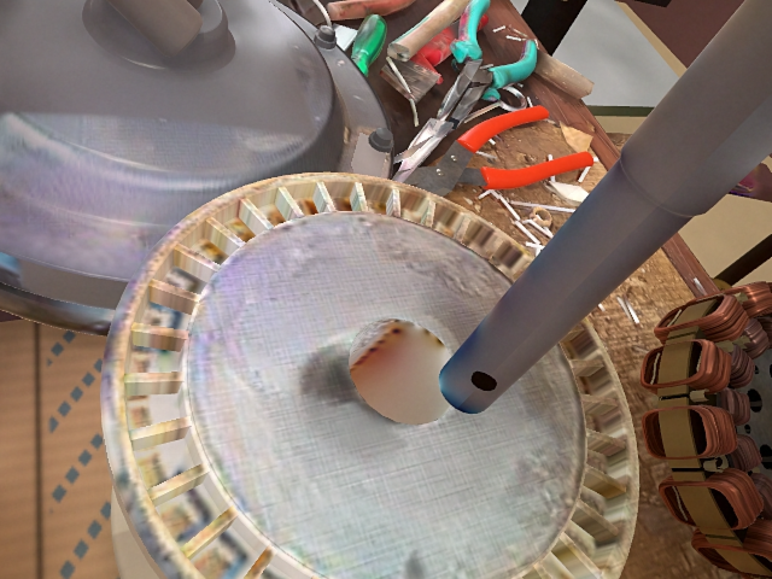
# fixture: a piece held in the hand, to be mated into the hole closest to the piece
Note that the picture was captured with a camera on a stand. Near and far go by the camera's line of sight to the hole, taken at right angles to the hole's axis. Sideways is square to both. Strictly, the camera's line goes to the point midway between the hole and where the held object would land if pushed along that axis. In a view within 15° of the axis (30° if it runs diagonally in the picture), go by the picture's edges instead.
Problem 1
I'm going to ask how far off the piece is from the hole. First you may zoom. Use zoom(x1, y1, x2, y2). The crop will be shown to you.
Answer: zoom(260, 190, 610, 540)
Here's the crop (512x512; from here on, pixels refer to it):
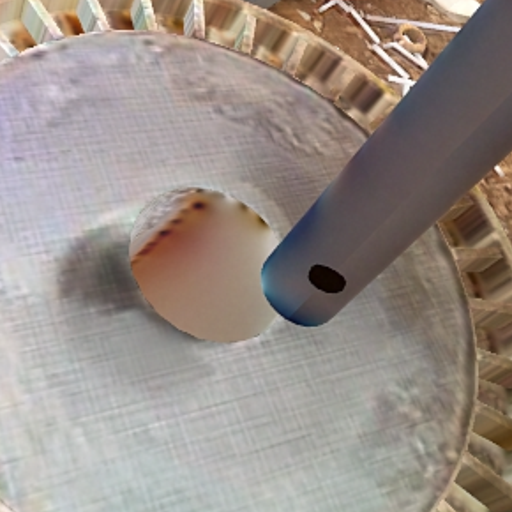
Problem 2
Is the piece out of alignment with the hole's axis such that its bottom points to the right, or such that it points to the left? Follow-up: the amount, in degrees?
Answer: Right, 1°
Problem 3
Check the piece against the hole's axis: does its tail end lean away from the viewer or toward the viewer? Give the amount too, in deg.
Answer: 0°
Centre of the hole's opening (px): x=211, y=261
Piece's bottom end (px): x=299, y=287
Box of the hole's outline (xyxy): [128, 187, 290, 342]
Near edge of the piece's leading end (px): x=277, y=314
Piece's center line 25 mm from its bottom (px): x=376, y=206
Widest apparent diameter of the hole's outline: 174 px
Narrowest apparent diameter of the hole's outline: 140 px
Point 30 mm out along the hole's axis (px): x=294, y=155
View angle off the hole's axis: 36°
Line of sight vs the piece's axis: 39°
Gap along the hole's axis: 0 mm
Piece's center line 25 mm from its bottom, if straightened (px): x=378, y=208
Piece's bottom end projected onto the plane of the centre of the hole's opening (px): x=298, y=288
